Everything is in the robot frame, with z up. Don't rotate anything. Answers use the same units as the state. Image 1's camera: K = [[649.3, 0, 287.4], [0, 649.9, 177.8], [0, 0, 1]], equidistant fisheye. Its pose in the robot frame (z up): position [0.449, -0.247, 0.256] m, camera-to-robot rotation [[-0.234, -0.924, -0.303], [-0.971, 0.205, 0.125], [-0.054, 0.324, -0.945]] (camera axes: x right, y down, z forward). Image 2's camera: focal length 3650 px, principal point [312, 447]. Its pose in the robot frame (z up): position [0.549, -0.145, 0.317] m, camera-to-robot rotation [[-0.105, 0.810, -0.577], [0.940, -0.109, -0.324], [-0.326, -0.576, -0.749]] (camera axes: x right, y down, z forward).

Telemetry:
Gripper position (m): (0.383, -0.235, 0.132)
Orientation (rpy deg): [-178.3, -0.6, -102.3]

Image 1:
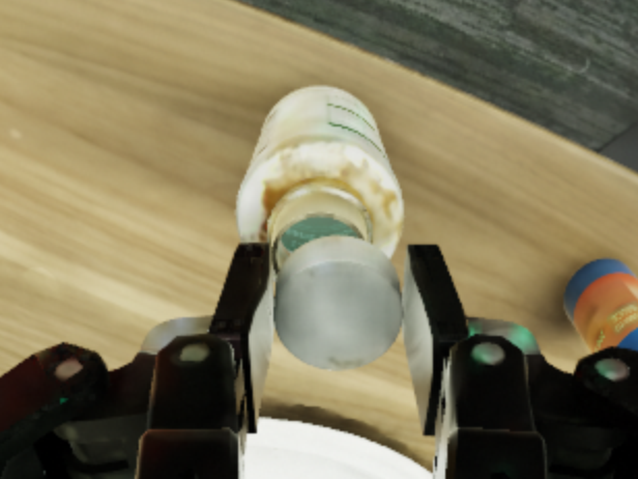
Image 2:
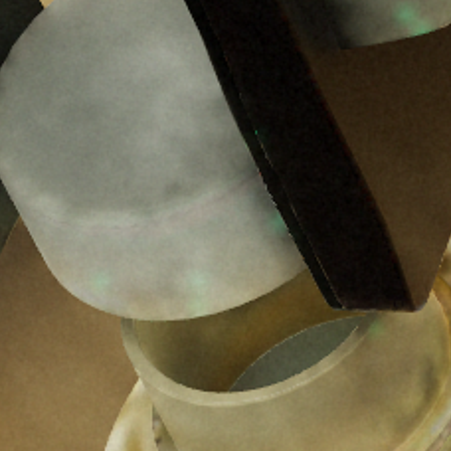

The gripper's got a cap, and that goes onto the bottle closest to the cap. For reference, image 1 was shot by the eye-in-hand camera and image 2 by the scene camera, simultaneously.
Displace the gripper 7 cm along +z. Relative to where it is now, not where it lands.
(0.000, 0.000, 0.070)
